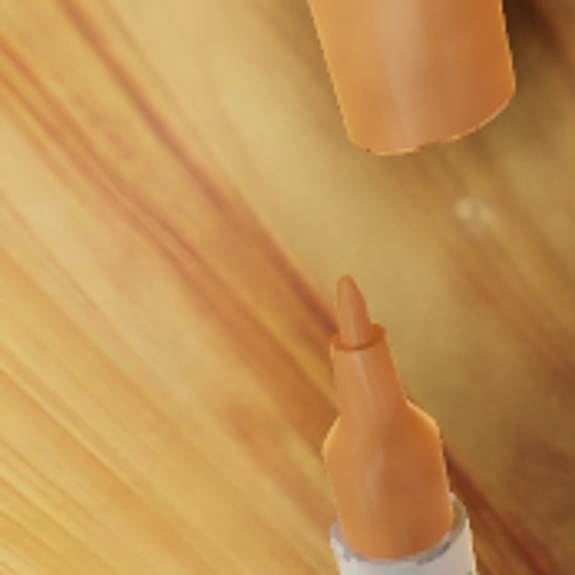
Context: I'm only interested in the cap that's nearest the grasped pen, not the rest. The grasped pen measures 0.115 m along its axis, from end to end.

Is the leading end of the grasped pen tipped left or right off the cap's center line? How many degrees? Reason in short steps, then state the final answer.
Leading end at [345, 278]
20 mm back along its center line: [389, 486]
If it were straight, that would be at [411, 479]
The difference has a component of 23.0 px left
At about 11.29 px/mm, that's 23.0 / 11.29 = 2.0 mm
Its back end leans asin(2.0 / 20) = 6° that way, so its leading end points right
=> right, 6 deg

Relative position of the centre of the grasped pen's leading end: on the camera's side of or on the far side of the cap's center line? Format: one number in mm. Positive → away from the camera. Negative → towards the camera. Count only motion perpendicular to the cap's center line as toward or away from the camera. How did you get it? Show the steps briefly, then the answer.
Leading end at [345, 278], cap at [431, 117]
Gap along the axis ≈ 6.7 mm
Pushed straight in, it lands at [317, 194]
Its miss has a component of 36.6 px towards the camera
Scale that way ≈ 4.97 px/mm
Offset = 36.6 / 4.97 = 7.4 mm
=> -7.4

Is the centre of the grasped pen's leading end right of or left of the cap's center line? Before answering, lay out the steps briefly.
Leading end at [345, 278], cap at [431, 117]
Gap along the axis ≈ 6.7 mm
Pushed straight in, it lands at [317, 194]
Its miss has a component of 131.1 px left
Scale that way ≈ 13.88 px/mm
Offset = 131.1 / 13.88 = 9.4 mm
=> left
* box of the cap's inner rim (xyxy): [362, 85, 503, 151]
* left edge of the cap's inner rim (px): [362, 141]
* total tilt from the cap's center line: 6 deg
